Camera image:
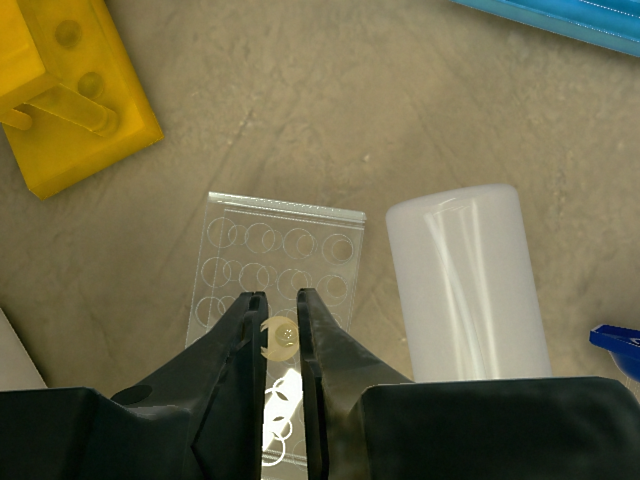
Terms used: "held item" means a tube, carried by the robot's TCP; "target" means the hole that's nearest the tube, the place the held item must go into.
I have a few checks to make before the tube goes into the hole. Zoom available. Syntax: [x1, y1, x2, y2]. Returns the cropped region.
[240, 300, 340, 400]
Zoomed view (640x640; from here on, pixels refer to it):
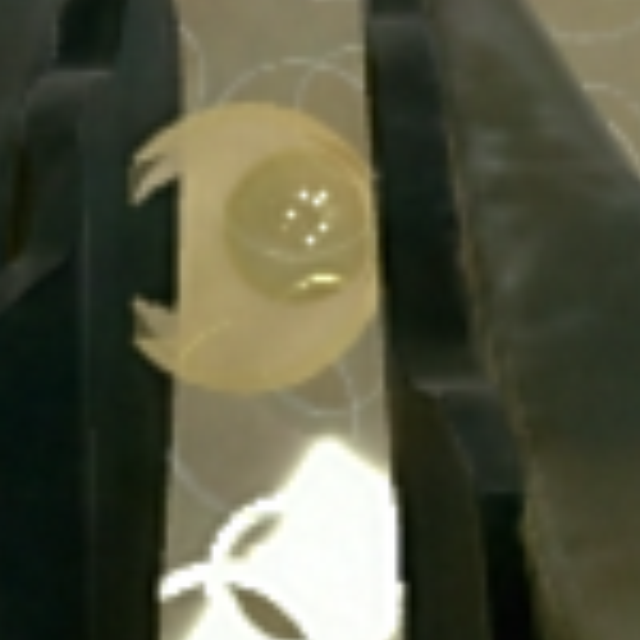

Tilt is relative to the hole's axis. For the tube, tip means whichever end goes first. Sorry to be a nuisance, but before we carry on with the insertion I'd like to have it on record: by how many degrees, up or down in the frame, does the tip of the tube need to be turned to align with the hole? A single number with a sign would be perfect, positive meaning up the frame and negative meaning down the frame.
+8°

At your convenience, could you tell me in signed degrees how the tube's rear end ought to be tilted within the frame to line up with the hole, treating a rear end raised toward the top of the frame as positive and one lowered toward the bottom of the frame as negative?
-8°

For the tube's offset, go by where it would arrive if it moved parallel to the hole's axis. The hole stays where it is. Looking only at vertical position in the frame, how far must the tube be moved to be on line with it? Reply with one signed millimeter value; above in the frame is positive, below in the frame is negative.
+1.8 mm

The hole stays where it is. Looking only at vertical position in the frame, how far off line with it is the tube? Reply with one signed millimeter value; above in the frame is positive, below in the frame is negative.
-1.8 mm

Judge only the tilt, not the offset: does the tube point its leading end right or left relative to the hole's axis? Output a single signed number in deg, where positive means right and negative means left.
-9

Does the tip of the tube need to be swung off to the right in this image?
Yes.
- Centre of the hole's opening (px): (297, 159)
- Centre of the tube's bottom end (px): (301, 224)
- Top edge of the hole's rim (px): (297, 63)
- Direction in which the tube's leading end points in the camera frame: [-0.03, 0.18, 0.98]
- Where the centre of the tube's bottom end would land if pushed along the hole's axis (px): (347, 186)
